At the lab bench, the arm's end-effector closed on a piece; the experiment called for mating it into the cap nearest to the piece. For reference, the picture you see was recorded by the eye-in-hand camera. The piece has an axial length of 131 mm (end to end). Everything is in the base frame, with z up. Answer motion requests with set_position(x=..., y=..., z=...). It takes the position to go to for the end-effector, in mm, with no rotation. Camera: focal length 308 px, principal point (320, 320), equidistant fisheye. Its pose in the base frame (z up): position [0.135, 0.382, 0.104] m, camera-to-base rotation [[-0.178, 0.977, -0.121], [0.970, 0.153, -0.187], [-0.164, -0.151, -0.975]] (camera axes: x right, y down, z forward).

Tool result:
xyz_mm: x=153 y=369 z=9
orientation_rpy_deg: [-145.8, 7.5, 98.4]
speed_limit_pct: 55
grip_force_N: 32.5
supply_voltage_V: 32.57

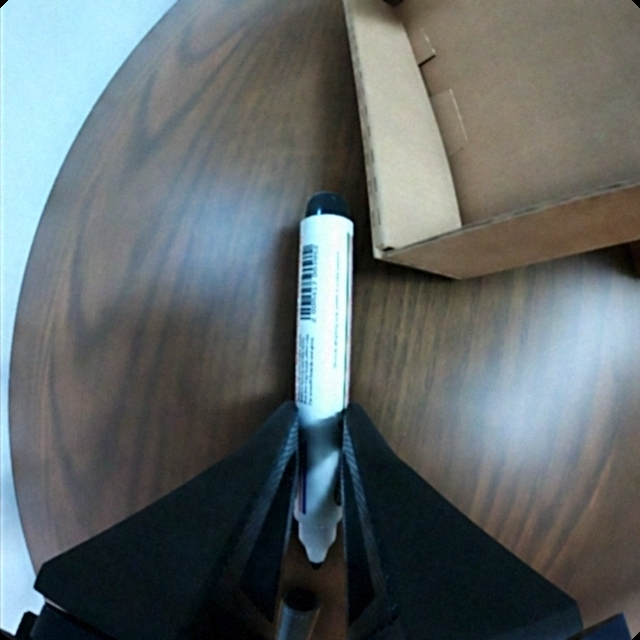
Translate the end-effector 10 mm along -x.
set_position(x=143, y=369, z=9)

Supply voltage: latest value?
32.57 V

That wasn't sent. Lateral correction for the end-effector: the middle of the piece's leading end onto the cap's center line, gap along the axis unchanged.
set_position(x=153, y=367, z=12)
